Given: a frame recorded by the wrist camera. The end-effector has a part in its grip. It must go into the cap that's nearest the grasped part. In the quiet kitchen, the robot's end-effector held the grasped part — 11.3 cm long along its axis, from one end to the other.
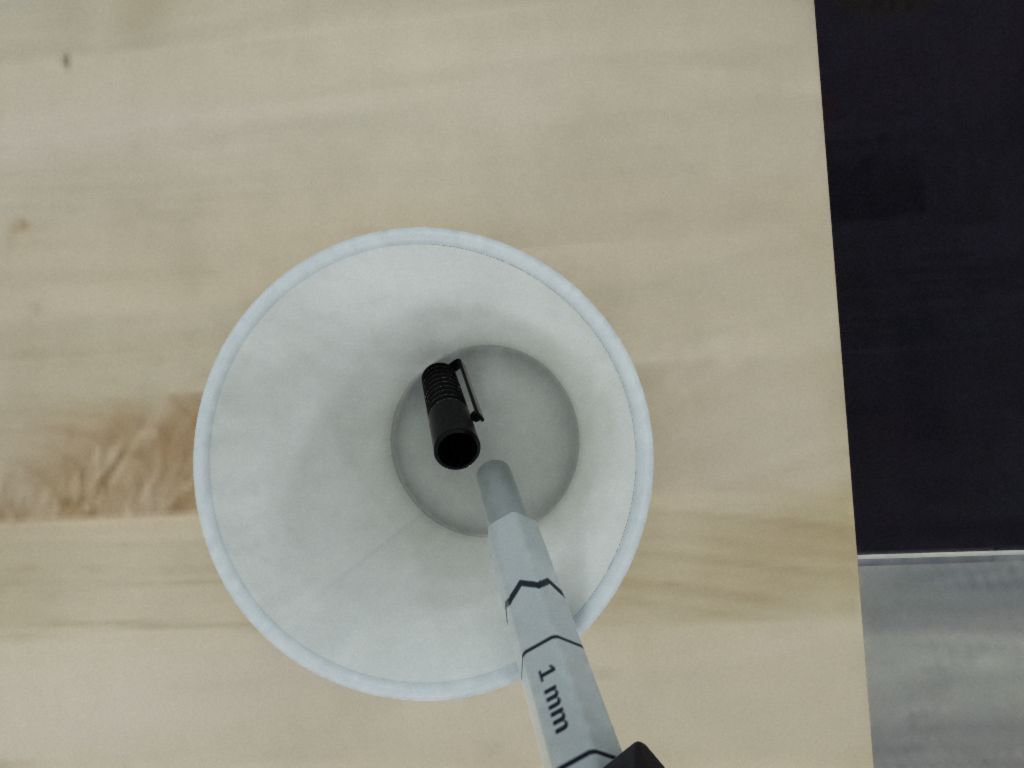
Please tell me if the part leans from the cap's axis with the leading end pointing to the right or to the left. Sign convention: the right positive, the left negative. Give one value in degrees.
1

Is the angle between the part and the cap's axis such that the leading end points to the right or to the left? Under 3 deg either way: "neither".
neither

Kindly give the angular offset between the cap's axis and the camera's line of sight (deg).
31 deg

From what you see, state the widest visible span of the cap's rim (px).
40 px

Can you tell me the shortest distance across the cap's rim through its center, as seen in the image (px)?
34 px

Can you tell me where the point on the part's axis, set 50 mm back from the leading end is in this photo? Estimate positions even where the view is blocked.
(534, 606)

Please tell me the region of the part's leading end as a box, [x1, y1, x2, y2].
[476, 459, 511, 491]

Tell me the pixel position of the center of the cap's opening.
(457, 450)

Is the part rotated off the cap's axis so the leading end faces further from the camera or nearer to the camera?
further

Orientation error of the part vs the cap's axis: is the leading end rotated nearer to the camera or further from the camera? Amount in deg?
further, 4 deg

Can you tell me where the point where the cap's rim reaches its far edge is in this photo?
(462, 466)

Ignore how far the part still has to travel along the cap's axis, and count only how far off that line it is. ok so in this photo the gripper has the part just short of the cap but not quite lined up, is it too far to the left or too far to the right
too far to the right

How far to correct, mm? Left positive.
7.0 mm

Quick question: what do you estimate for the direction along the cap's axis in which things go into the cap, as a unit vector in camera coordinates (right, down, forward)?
[-0.20, -0.42, 0.89]

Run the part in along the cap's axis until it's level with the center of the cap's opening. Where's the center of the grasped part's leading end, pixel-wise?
(485, 448)

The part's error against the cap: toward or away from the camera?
Away

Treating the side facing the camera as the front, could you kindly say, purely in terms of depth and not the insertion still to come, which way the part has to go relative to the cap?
Toward the front

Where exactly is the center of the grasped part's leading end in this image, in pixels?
(494, 475)

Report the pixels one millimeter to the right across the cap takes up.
3.9
